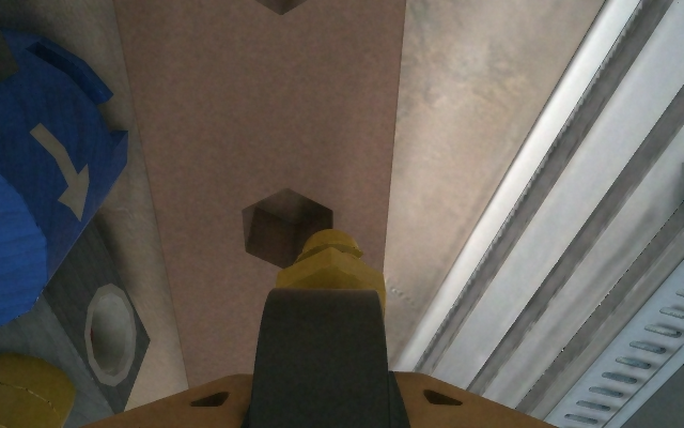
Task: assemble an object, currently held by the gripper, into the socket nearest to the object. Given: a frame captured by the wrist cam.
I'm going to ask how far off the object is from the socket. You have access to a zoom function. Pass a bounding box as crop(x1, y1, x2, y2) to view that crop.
crop(160, 38, 550, 428)
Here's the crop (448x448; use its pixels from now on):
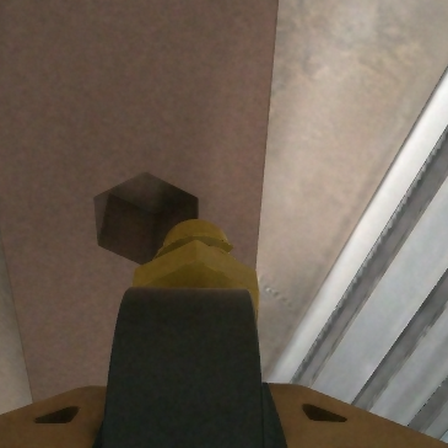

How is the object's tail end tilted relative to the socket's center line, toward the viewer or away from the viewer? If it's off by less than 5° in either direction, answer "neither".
toward

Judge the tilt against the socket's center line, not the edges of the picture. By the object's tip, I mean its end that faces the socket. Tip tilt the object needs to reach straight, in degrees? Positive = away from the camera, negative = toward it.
-6°

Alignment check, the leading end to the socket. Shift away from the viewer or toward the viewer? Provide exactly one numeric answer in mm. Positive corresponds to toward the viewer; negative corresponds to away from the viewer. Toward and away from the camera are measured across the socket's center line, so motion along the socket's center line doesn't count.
-3

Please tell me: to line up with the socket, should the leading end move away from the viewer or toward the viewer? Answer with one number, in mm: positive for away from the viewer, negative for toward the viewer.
+3

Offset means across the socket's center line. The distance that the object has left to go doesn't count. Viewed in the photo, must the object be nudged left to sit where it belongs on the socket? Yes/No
Yes

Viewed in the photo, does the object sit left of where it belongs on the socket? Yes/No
No

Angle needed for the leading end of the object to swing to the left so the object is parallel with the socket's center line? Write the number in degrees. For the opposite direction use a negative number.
+1

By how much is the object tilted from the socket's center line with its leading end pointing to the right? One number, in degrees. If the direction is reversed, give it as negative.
+1
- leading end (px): (196, 243)
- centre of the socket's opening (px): (147, 222)
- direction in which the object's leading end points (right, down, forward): [-0.01, -0.45, 0.89]
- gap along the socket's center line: 12 mm
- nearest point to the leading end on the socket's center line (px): (143, 251)
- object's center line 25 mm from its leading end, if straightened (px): (196, 319)
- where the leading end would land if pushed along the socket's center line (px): (196, 215)
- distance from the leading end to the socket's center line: 12 mm
